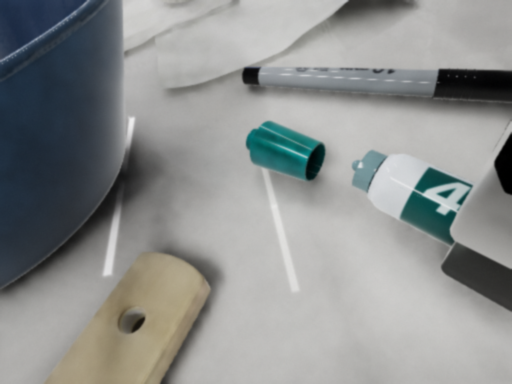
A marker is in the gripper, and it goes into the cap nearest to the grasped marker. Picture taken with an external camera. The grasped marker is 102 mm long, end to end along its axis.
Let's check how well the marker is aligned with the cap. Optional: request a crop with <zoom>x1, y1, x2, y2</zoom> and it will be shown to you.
<zoom>252, 40, 512, 300</zoom>
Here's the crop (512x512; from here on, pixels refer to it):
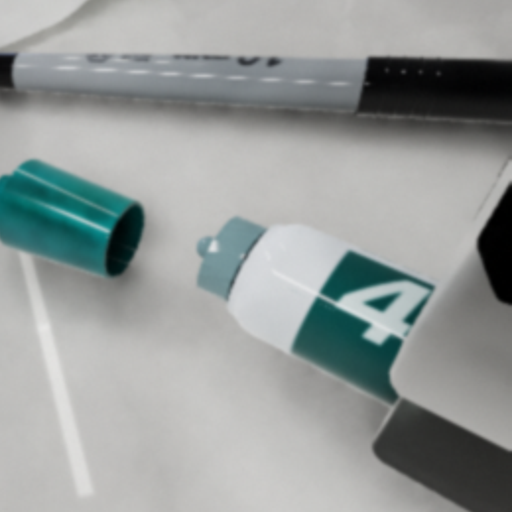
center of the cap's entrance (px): (124, 241)
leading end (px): (197, 243)
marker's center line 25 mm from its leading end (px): (358, 319)
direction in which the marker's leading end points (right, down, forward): [-0.74, -0.46, 0.50]
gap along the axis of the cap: 14.0 mm
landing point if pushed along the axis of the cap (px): (120, 216)
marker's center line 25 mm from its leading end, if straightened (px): (368, 301)
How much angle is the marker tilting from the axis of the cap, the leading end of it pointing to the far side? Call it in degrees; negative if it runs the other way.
1
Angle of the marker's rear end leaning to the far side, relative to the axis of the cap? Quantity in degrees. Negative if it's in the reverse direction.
-1
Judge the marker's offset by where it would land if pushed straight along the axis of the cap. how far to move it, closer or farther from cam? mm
farther, 5.9 mm
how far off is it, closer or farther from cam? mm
closer, 5.9 mm
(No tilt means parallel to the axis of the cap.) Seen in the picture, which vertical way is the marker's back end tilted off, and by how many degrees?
Down, 6°
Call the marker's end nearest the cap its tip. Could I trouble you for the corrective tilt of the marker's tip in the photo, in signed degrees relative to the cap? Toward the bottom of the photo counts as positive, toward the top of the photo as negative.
+6°
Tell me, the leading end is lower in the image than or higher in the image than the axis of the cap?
higher
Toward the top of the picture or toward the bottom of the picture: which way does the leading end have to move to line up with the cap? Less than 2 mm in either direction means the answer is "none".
down
